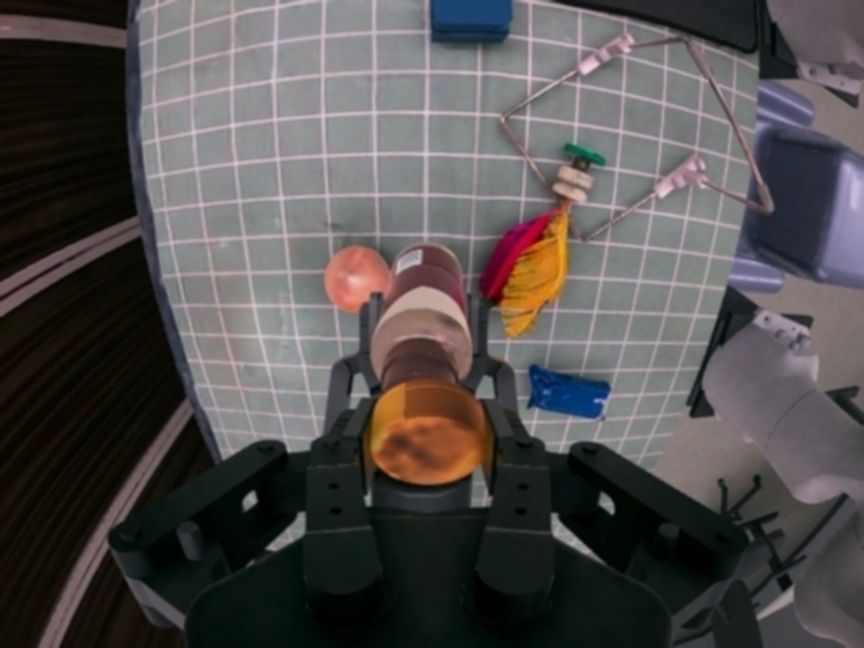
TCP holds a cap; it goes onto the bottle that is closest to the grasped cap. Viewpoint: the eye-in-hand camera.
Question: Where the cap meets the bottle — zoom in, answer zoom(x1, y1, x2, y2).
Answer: zoom(330, 230, 590, 490)
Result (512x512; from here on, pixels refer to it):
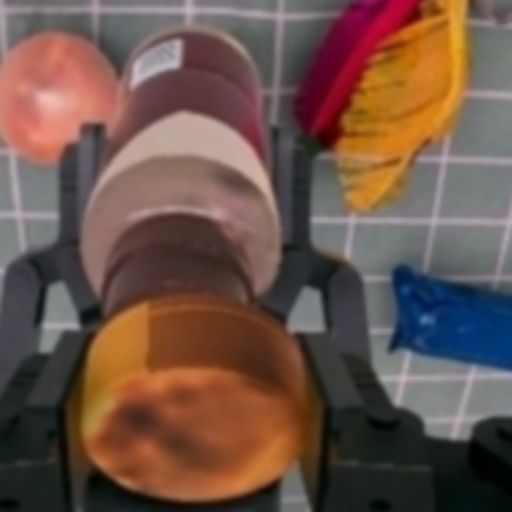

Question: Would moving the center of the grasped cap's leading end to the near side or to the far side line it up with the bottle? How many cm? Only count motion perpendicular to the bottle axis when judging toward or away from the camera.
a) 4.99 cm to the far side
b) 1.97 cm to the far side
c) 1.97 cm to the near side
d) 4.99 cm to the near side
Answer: b

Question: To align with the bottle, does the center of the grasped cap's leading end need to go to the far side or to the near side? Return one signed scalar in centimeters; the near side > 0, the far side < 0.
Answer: -1.97

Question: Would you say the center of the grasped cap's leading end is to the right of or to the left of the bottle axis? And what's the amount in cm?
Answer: 0.43 cm right

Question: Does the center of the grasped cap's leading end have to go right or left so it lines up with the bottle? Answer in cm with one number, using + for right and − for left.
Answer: -0.43

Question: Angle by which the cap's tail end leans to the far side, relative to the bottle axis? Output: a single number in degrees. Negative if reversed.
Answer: 7

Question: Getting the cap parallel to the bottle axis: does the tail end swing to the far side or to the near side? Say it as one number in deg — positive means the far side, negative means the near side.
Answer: -7

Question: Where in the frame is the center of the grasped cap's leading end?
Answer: (195, 372)

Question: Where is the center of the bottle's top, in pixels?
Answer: (175, 343)

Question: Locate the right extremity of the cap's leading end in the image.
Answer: (302, 373)

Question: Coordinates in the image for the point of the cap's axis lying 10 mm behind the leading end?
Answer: (195, 414)

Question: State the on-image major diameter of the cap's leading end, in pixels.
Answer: 216

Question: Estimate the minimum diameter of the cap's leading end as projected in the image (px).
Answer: 143

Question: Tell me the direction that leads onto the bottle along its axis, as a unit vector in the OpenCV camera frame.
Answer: [0.00, -0.46, 0.89]

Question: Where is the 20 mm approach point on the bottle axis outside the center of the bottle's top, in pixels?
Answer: (172, 402)

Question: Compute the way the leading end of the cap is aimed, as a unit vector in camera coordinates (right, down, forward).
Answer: [-0.01, -0.56, 0.83]

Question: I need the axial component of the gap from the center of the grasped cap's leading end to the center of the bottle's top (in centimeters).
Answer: 3.28

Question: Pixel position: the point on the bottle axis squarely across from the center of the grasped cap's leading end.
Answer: (170, 445)

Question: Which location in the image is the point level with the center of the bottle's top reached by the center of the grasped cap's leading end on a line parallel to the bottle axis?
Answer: (196, 273)

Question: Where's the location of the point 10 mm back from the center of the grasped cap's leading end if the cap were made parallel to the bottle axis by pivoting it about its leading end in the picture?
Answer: (194, 410)
